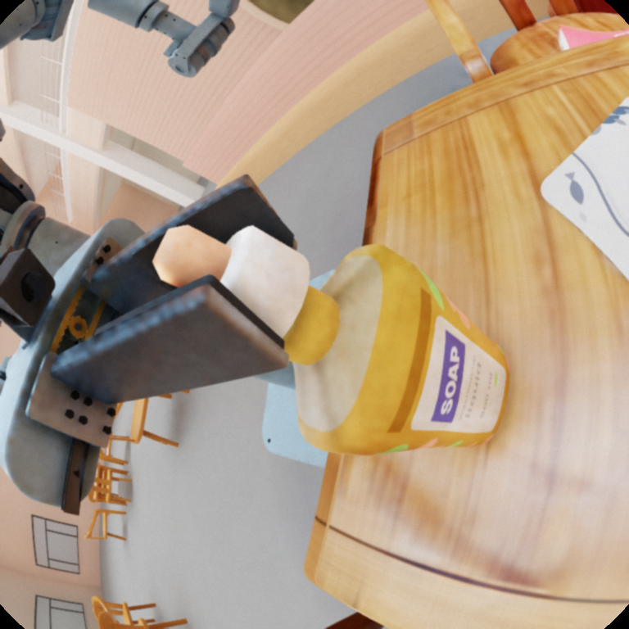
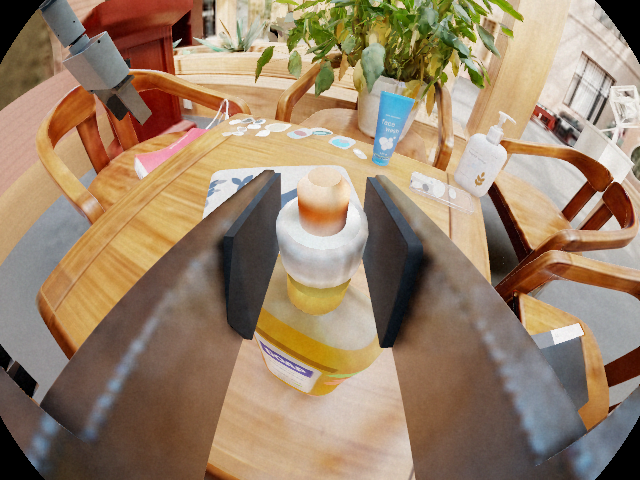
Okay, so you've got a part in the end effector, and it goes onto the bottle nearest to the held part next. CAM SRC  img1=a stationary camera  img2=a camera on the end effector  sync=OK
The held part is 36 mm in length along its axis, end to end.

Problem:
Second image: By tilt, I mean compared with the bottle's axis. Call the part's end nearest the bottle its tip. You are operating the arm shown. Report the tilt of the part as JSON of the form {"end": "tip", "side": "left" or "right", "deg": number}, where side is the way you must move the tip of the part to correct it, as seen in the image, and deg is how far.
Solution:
{"end": "tip", "side": "left", "deg": 4}
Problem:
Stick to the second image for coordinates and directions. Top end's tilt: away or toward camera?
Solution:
toward
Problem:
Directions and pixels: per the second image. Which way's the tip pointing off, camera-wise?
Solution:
Away from the camera.
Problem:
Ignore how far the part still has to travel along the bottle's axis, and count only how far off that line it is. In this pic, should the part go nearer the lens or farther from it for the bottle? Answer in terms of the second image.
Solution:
Nearer
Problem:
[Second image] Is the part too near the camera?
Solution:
No
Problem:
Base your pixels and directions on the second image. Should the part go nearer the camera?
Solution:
Yes
